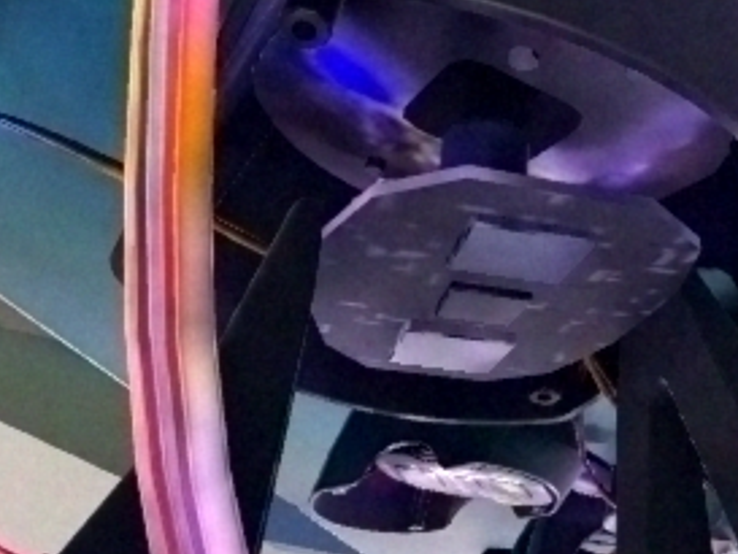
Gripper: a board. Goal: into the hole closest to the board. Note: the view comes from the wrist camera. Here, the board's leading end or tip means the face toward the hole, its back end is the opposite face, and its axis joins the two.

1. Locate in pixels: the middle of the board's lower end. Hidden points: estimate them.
[485, 135]
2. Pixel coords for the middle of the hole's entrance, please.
[489, 117]
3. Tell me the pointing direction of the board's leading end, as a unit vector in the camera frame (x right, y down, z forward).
[0.06, -0.87, 0.49]
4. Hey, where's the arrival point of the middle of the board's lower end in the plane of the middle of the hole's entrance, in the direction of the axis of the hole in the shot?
[489, 116]
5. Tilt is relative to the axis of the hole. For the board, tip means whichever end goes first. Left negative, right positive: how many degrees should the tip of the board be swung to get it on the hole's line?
7°
